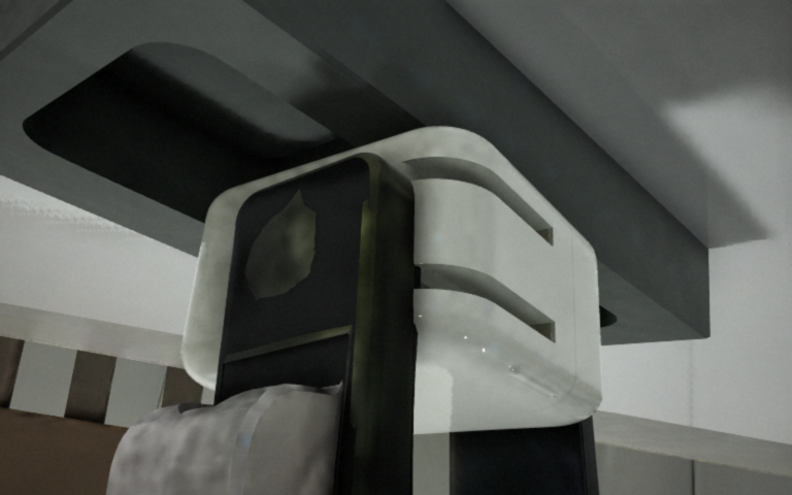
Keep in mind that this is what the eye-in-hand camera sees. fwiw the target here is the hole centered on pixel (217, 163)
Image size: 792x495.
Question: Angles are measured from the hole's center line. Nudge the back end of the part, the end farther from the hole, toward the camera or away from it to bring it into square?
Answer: Away from it
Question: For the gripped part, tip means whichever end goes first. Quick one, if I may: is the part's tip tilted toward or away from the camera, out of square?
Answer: Away
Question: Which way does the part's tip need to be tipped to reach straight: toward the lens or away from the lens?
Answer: Toward the lens, by 2.9°.
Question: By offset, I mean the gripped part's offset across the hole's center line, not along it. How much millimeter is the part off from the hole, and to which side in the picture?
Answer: 29.5 mm to the right
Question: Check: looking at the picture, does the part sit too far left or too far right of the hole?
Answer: Too far right
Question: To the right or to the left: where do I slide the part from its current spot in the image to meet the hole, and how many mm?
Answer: To the left, 29.5 mm
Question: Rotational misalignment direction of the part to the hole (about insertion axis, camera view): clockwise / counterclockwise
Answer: clockwise
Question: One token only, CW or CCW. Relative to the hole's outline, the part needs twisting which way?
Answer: CCW
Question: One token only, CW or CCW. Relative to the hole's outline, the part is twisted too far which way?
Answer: CW
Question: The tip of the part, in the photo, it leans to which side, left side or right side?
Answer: left
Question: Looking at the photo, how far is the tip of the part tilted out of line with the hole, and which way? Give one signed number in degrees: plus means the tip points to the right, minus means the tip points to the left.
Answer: -3.6°
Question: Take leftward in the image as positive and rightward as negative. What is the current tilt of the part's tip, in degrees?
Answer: 3.6°
